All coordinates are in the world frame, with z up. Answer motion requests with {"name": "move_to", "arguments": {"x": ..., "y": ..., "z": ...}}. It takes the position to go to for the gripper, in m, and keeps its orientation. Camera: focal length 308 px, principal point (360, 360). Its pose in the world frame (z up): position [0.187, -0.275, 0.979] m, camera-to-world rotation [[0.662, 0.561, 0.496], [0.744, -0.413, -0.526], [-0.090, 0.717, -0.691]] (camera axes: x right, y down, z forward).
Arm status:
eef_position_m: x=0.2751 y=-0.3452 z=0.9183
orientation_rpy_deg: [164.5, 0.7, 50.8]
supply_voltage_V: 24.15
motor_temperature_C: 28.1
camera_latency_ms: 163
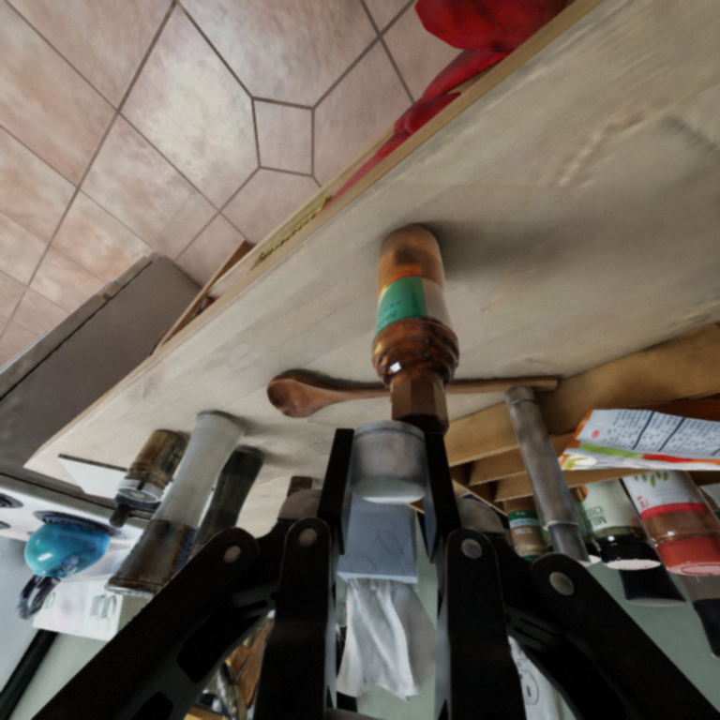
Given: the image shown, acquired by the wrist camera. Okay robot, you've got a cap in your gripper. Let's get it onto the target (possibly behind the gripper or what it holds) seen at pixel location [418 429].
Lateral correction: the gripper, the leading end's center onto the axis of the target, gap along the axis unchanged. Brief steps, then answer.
Now at x=0.2751 y=-0.3452 z=0.9183
Move by x=0.0069 y=0.0093 z=0.0000
x: 0.2751 + 0.0069 = 0.2820
y: -0.3452 + 0.0093 = -0.3359
z: 0.9183 + 0.0000 = 0.9183
So: {"name": "move_to", "arguments": {"x": 0.2820, "y": -0.3359, "z": 0.9183}}
